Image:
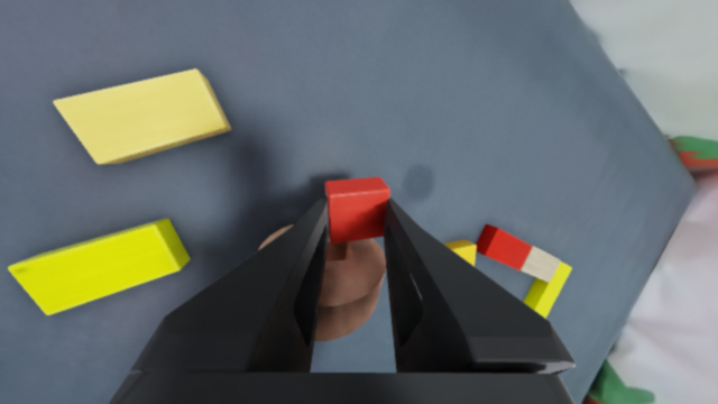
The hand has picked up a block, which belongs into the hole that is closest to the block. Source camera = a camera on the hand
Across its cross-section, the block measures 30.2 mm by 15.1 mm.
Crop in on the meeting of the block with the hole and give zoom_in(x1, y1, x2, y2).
zoom_in(250, 130, 440, 320)
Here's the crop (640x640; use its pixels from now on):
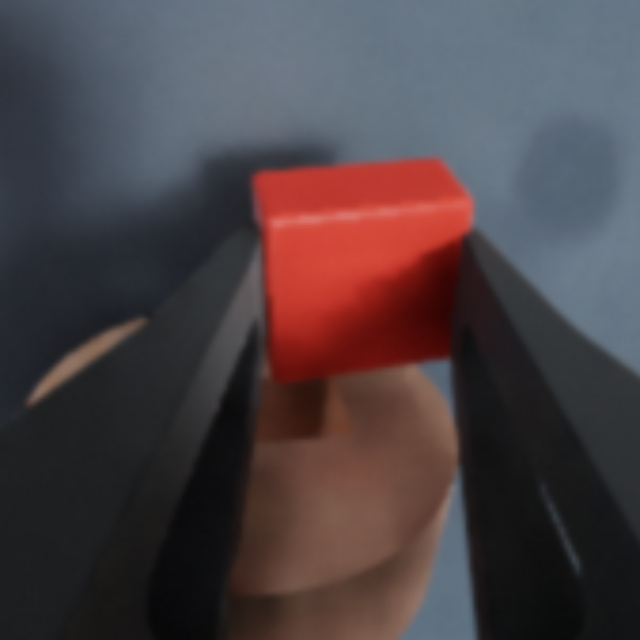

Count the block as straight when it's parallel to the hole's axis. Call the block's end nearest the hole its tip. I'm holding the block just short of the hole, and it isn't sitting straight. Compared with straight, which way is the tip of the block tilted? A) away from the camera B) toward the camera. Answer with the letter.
A

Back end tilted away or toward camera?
toward

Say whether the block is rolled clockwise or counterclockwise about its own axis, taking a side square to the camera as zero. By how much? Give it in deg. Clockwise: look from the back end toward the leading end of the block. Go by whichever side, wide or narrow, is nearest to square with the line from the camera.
Counterclockwise, 15°

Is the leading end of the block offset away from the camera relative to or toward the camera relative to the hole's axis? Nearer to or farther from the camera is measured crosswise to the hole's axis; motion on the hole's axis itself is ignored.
Away

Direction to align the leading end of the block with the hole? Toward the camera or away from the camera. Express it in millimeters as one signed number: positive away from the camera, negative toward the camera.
-2.0

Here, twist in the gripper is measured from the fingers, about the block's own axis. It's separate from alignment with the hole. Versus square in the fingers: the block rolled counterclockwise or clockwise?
Counterclockwise

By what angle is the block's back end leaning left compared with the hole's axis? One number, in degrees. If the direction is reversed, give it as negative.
6

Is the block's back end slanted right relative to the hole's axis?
No

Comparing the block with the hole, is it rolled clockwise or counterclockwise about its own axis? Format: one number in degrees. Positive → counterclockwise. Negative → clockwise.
-2

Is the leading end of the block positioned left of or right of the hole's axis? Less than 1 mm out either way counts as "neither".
Right

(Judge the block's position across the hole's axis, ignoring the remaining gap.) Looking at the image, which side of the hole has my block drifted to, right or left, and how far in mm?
Right, 16.4 mm

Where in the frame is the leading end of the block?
[356, 344]

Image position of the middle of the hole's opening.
[250, 409]

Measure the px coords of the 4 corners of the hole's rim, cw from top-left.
[149, 384], [329, 372], [355, 434], [153, 454]

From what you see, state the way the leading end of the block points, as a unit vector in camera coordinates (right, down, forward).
[-0.03, 0.85, 0.53]

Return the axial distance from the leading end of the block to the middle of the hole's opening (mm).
14.1 mm

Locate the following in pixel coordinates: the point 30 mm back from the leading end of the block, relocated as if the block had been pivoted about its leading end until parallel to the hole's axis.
[381, 176]

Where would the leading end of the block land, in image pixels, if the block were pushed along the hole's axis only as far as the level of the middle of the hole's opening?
[345, 411]

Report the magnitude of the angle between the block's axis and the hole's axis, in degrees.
9°
